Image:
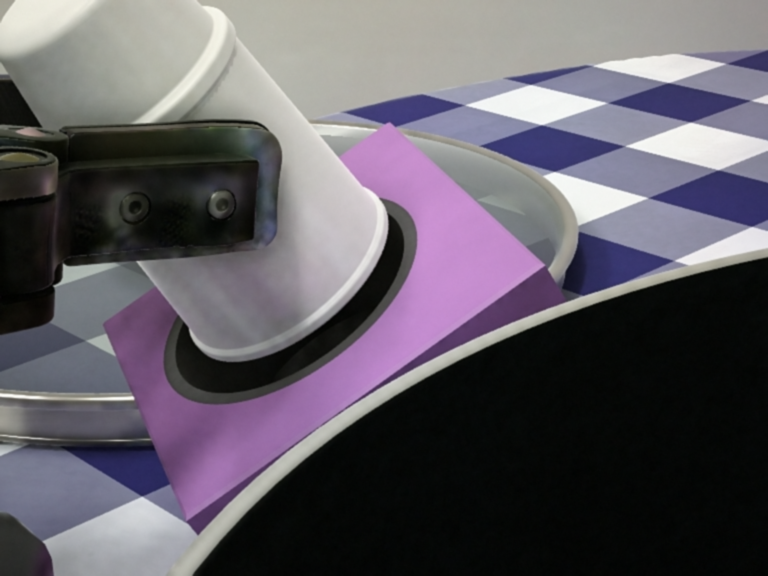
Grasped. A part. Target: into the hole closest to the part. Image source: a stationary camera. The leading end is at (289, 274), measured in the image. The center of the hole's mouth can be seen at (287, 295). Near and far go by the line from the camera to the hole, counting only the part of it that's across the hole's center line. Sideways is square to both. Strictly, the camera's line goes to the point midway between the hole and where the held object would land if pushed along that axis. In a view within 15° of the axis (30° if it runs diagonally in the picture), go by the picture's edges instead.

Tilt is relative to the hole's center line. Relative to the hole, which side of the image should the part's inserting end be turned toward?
Left
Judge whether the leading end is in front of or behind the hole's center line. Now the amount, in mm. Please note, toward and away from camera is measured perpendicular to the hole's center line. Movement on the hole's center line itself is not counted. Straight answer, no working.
1.2 mm behind
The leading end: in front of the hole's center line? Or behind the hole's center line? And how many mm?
1.2 mm behind
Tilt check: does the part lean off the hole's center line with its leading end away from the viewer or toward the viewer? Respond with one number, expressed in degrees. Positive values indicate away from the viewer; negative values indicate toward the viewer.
1
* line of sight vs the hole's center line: 62 deg
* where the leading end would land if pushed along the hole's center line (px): (296, 284)
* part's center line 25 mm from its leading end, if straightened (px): (219, 175)
